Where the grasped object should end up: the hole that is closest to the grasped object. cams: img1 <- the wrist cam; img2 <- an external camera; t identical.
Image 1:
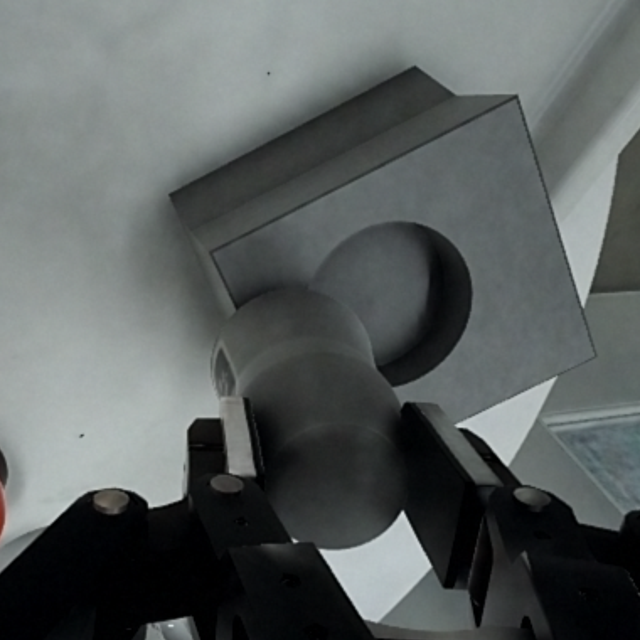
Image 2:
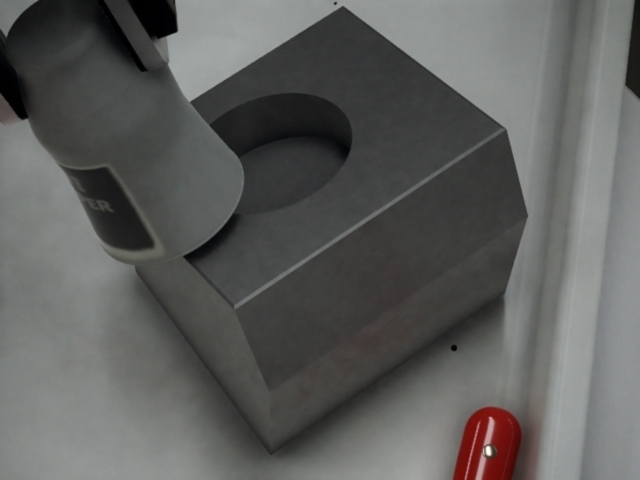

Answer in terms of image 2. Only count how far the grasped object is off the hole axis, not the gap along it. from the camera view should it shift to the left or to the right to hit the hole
to the right
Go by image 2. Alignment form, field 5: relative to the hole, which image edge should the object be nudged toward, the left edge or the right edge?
Right edge
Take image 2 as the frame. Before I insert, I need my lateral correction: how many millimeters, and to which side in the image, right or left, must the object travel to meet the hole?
30.7 mm, right
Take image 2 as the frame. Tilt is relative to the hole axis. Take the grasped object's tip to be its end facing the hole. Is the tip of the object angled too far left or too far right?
Too far right
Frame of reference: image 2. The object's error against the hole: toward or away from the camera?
Toward
